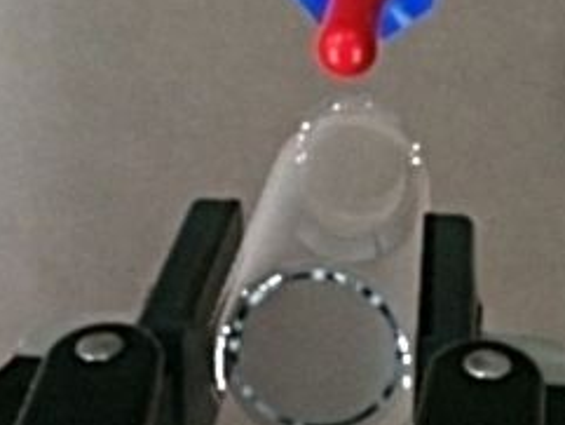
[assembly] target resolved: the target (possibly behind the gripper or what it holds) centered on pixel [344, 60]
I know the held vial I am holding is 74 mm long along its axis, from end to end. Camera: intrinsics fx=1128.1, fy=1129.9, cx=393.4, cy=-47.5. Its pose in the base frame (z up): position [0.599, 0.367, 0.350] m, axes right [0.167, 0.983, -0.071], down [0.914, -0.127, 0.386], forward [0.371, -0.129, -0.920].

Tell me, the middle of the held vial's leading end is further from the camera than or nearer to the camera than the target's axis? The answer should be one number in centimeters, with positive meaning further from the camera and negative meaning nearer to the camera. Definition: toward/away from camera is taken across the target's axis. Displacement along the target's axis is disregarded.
0.4

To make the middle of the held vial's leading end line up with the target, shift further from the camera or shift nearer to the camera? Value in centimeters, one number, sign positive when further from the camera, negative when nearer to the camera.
-0.4

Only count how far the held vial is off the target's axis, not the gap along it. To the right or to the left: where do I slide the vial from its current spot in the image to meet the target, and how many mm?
To the left, 6 mm

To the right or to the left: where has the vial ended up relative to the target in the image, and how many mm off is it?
To the right, 6 mm

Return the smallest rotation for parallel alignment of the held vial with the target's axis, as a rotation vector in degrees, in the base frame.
[4, 12, 0]

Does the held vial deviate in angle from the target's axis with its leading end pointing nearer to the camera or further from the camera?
further

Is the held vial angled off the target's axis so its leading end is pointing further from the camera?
yes

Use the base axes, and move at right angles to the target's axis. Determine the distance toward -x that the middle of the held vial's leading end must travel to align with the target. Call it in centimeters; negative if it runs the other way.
0.6

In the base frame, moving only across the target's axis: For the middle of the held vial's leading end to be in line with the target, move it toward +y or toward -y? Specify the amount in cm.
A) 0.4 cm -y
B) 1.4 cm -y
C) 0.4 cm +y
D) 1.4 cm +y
A

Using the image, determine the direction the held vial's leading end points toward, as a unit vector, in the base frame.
[0.21, -0.07, -0.97]

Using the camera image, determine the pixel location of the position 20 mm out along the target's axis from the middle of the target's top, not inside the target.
[332, 110]

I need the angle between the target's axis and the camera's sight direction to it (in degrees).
29°

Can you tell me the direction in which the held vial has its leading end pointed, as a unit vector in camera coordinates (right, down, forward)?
[0.04, -0.17, 0.98]

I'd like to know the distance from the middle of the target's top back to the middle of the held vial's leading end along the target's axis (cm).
2.7 cm

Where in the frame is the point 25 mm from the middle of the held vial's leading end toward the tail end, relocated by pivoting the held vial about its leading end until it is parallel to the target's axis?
[342, 237]
